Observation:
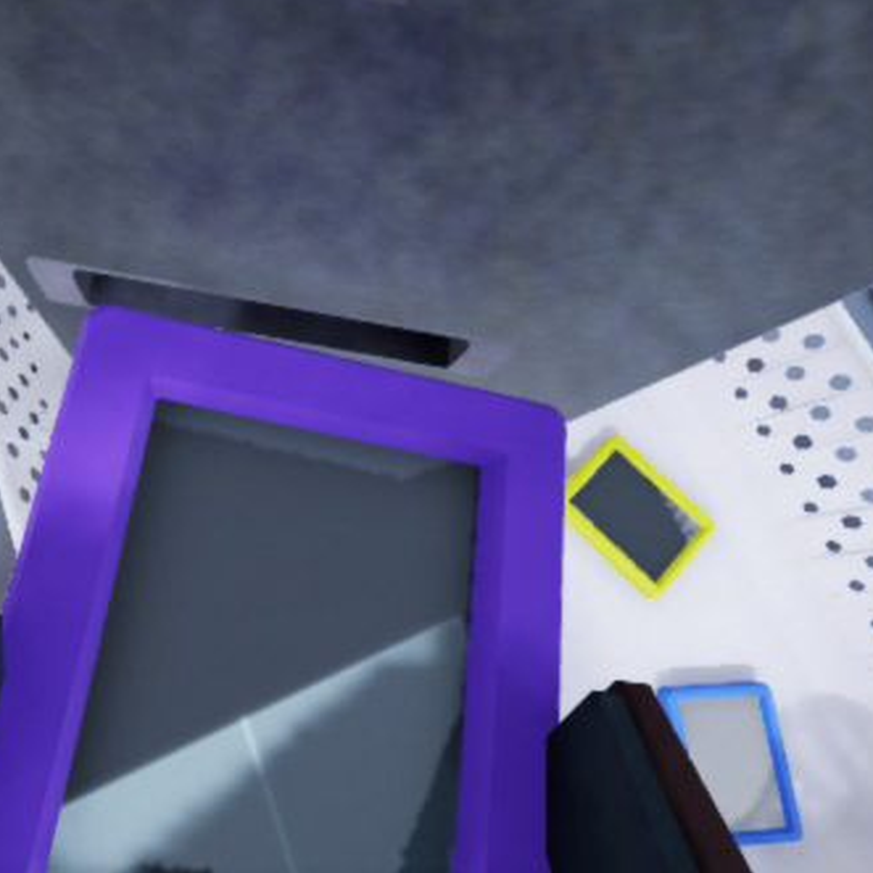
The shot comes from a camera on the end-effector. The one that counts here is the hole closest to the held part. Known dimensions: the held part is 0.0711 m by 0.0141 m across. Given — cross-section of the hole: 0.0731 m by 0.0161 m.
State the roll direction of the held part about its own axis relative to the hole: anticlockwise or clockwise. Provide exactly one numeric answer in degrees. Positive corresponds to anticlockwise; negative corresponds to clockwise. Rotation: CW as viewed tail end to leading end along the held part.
-6.7
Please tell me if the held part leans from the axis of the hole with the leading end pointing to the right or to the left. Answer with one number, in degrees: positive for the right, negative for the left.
0.0
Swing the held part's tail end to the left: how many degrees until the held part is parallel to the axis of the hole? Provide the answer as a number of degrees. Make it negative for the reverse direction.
0.0
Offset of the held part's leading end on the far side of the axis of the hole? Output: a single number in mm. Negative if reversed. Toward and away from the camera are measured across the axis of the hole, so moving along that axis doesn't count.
-22.1
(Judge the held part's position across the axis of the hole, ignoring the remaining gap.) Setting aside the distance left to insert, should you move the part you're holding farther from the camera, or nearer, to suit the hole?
Farther
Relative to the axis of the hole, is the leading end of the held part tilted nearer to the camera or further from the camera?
Further
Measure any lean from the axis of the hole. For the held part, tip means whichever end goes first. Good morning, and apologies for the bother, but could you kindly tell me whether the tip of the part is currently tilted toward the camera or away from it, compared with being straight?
Away
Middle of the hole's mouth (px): [270, 321]
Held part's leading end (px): [330, 367]
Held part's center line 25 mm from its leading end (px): [305, 534]
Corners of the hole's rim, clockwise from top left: [67, 267], [476, 341], [447, 369], [86, 304]
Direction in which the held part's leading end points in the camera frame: [0.16, -0.94, 0.31]
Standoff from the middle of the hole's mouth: 14.6 mm
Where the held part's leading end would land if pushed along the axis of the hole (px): [343, 279]
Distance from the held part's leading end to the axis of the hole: 24.7 mm
